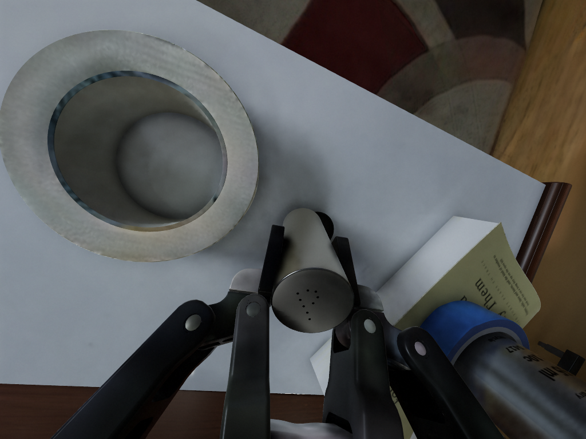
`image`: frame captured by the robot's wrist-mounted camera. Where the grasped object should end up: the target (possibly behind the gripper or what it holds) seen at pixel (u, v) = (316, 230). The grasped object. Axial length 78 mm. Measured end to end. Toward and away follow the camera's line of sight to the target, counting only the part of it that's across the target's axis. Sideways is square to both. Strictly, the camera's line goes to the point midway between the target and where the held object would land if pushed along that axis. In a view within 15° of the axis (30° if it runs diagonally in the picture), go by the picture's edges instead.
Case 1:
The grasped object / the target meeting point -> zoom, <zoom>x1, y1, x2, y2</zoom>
<zoom>250, 150, 450, 350</zoom>
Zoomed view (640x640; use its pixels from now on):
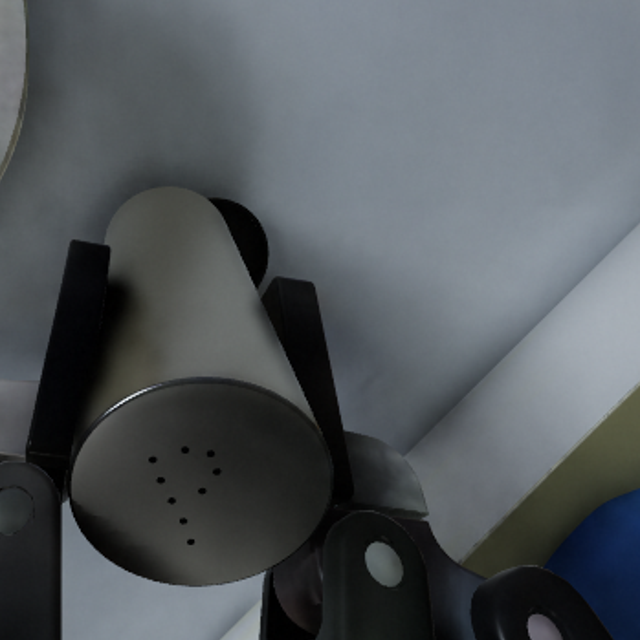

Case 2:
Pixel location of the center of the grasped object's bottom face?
(167, 246)

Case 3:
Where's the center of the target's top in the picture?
(213, 257)

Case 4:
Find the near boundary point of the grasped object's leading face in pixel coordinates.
(114, 213)

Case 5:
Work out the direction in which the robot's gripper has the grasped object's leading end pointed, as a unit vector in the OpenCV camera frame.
[0.00, -0.33, 0.94]

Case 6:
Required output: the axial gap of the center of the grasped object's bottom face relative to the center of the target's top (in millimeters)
8 mm

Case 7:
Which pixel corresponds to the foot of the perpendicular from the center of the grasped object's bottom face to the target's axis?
(223, 263)

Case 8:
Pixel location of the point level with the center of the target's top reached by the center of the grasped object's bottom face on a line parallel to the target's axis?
(159, 241)

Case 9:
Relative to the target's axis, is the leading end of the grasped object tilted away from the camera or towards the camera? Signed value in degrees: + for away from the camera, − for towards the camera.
+3

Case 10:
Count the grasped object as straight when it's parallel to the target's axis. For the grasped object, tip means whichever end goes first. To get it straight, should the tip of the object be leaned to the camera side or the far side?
Lean it 3° to the camera side.

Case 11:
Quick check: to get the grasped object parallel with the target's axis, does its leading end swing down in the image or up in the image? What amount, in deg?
Down, 16°

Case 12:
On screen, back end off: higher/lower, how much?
Lower, 16°

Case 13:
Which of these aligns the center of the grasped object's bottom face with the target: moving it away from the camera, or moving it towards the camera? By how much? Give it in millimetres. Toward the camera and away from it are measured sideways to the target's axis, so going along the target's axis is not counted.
Away, 15 mm

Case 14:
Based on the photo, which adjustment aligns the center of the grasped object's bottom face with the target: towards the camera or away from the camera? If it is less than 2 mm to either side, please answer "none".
Away

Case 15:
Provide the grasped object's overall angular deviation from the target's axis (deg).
16°

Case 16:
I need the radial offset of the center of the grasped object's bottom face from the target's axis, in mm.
16 mm
